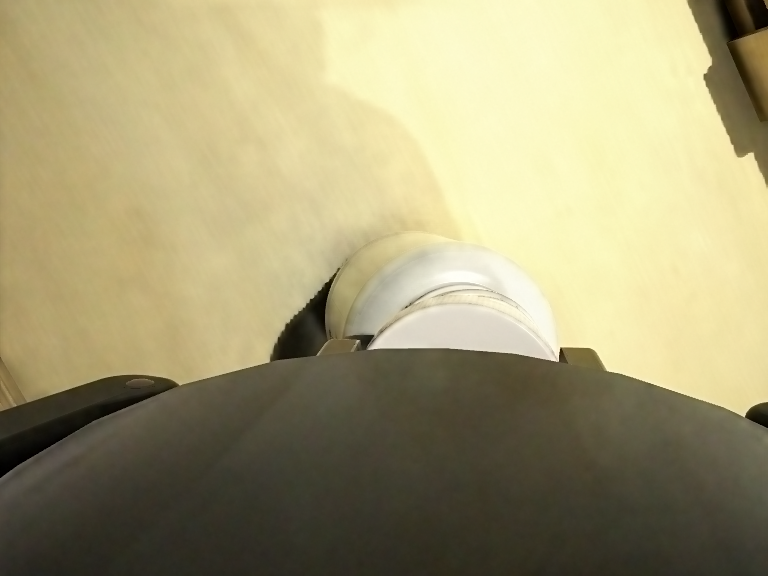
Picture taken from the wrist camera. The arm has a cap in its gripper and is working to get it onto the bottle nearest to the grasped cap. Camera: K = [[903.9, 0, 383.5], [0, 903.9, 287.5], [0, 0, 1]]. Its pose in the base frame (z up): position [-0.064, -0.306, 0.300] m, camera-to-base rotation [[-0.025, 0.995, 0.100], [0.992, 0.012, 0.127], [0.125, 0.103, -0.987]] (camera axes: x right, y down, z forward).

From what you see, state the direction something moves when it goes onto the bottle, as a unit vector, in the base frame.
[0.00, 0.00, -1.00]
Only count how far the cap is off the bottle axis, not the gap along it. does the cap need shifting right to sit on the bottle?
yes
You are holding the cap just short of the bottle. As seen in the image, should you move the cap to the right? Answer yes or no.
Yes
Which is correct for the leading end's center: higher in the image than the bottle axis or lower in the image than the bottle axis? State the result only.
Higher
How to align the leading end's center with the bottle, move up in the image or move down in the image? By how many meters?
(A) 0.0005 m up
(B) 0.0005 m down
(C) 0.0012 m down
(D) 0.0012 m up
C
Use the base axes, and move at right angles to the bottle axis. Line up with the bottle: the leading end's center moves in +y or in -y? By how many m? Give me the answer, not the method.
0.0102 m +y
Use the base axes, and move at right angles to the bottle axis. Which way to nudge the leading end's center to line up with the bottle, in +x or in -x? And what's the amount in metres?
0.0009 m +x
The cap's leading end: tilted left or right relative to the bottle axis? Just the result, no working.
Right
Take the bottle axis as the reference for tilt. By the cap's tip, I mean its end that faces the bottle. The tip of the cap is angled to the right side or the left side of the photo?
It is angled to the right side.
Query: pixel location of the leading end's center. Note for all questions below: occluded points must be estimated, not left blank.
(458, 398)
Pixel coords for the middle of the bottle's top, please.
(475, 372)
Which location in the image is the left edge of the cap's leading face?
(354, 395)
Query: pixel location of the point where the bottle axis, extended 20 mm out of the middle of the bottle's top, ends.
(497, 391)
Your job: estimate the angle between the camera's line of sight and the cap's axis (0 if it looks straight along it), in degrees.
14
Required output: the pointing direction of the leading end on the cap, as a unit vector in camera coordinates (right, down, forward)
[0.10, -0.12, 0.99]
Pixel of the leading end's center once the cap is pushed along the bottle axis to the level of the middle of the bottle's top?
(431, 368)
